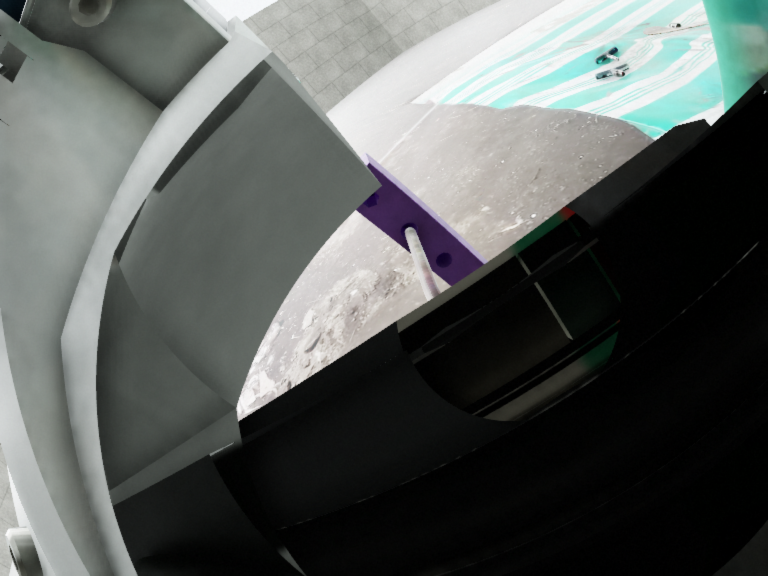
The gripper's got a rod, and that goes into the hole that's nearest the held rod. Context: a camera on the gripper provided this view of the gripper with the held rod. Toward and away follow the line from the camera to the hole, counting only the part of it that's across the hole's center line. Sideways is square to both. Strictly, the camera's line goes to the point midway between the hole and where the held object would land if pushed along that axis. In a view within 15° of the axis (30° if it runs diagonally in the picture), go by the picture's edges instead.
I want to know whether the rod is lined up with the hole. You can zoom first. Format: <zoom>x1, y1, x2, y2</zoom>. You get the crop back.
<zoom>360, 170, 460, 270</zoom>
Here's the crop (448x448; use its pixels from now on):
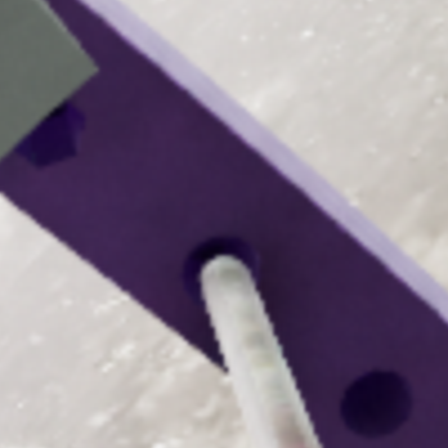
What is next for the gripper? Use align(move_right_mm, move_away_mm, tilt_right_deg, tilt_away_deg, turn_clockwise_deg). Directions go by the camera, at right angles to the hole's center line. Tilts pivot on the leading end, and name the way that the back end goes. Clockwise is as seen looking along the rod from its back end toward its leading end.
align(-0.1, 0.2, 1, 3, 0)
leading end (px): (222, 273)
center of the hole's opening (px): (221, 273)
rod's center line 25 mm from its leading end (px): (248, 338)
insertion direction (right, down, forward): [-0.12, -0.53, 0.84]
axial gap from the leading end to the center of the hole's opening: 1 mm
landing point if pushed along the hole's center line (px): (221, 272)
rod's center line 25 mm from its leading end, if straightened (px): (254, 345)
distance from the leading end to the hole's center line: 0 mm
